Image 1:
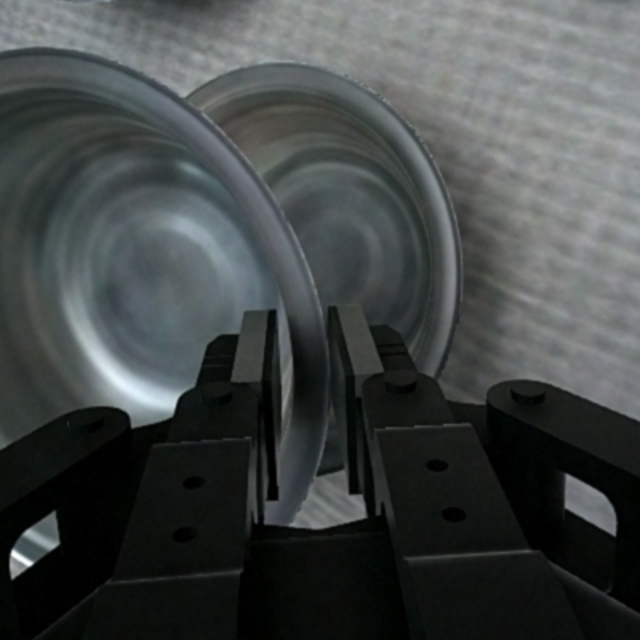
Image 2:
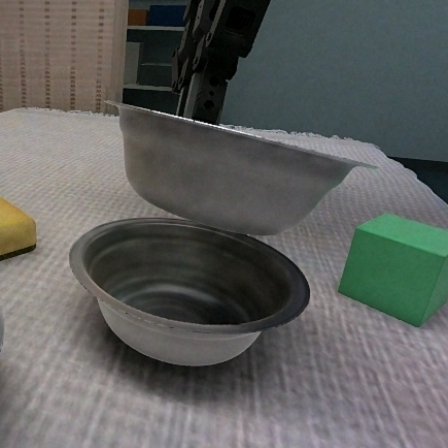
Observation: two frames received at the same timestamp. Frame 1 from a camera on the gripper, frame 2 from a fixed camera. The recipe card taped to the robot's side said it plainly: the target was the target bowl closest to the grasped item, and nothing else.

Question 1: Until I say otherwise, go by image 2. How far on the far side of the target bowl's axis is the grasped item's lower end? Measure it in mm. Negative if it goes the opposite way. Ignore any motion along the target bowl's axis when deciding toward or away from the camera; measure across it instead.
-7.2

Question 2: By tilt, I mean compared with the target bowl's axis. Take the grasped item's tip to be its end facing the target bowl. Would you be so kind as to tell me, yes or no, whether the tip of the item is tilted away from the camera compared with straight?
No

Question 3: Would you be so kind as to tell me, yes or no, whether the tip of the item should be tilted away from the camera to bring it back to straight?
Yes

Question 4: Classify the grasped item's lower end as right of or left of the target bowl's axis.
right

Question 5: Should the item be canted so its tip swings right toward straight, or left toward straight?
Right

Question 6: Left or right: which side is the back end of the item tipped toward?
Right
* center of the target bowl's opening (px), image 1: (263, 268)
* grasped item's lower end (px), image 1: (170, 287)
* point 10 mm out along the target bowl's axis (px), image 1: (245, 270)
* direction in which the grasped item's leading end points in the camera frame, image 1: [0.37, -0.20, 0.91]
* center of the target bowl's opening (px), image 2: (182, 262)
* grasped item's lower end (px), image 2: (202, 213)
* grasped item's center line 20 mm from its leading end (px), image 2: (214, 177)
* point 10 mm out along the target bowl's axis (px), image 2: (184, 246)
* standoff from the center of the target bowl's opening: 34.6 mm
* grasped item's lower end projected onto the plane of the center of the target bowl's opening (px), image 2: (193, 269)
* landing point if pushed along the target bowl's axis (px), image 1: (241, 280)
